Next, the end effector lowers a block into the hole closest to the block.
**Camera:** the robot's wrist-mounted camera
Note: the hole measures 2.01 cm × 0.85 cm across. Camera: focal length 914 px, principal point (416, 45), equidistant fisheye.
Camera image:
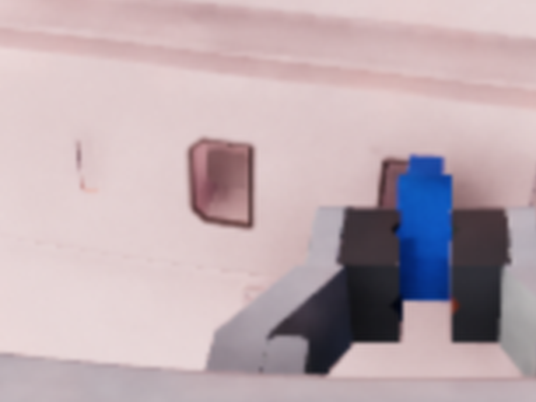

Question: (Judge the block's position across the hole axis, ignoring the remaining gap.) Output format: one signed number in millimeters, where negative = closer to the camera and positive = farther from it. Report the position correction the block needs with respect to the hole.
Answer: 9.4
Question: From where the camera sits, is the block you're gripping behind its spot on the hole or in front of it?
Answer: In front
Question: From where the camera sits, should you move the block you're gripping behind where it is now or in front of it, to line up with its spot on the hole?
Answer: Behind
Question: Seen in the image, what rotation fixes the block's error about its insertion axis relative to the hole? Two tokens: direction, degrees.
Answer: clockwise 8
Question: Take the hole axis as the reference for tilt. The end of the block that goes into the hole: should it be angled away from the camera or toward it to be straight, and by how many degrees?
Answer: Toward the camera, 5°
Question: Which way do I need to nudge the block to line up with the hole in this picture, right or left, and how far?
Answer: Left, 4.5 mm
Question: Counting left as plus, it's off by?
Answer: -4.5 mm
